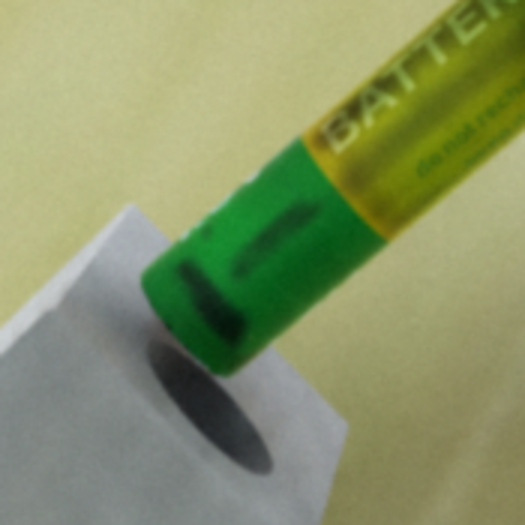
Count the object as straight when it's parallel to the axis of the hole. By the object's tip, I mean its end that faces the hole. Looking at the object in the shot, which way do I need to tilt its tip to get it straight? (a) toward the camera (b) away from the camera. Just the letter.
b

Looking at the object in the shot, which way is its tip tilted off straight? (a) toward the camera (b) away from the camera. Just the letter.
a

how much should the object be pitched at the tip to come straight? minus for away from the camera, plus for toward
-3°

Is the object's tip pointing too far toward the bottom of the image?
No

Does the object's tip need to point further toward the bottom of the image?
Yes

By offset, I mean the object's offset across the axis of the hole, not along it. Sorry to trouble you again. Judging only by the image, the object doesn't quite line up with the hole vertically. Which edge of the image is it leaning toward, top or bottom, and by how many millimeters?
Top, 5.7 mm

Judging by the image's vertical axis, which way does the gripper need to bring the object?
Down
